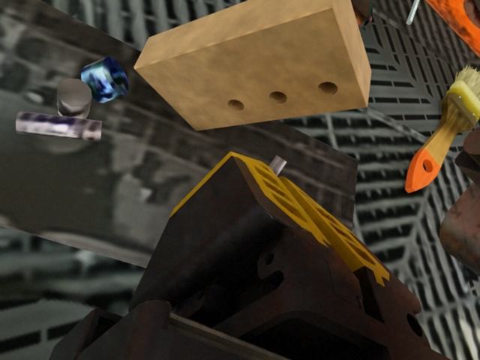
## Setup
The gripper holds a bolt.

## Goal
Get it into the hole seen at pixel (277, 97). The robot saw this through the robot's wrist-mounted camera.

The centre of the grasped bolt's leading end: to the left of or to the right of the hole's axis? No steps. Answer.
right
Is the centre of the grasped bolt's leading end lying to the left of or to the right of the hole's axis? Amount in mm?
right, 8 mm
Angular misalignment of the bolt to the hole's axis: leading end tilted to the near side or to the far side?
near side
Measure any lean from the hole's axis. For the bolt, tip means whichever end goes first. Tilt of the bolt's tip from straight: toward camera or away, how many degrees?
Toward, 28°
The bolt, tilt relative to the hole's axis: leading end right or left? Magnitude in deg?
right, 21°
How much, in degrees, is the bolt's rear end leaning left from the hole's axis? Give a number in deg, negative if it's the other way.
21
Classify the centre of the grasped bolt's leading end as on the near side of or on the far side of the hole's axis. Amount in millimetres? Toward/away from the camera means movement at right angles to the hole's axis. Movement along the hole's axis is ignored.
far side, 8 mm
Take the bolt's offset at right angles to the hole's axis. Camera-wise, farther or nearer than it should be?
Farther
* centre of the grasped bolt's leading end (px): [281, 158]
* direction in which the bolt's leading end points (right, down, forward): [0.56, -0.83, -0.08]
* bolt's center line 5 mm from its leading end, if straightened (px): [279, 168]
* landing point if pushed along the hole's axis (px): [292, 113]
